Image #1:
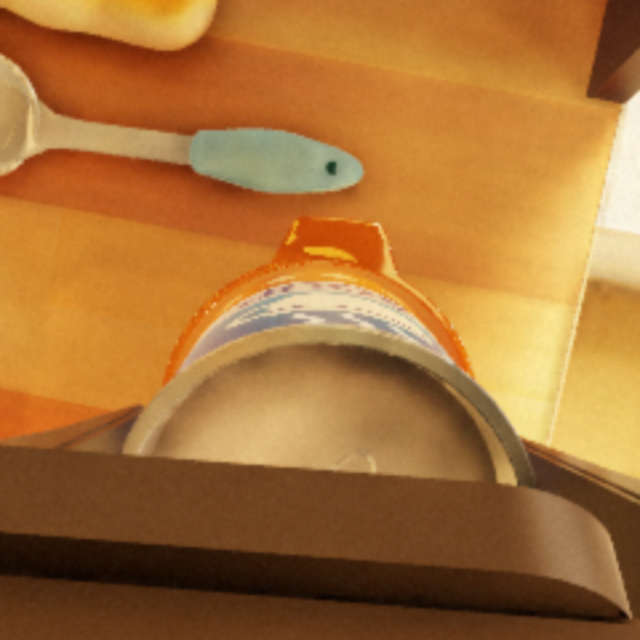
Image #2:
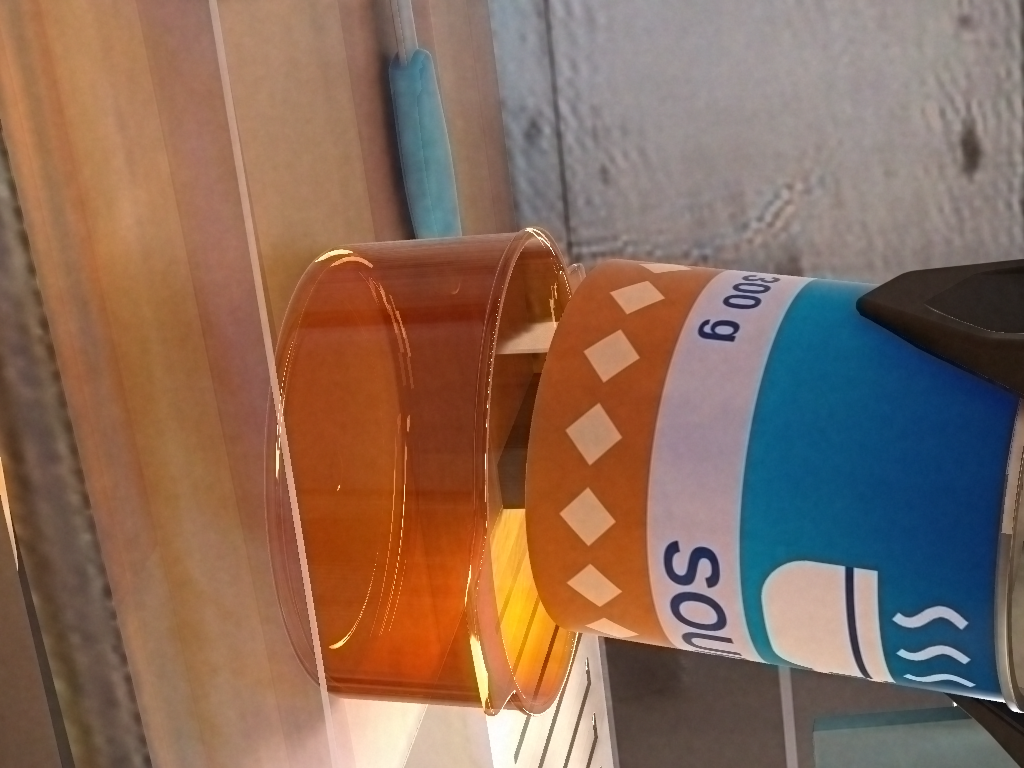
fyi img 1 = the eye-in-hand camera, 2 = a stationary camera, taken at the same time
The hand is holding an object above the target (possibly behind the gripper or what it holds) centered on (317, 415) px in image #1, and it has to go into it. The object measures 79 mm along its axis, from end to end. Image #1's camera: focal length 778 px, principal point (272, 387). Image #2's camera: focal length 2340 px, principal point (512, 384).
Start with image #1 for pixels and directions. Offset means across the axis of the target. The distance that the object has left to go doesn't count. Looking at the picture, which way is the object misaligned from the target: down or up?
Up
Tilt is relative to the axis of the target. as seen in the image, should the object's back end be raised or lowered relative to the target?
it should be raised.
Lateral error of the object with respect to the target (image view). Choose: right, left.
Left
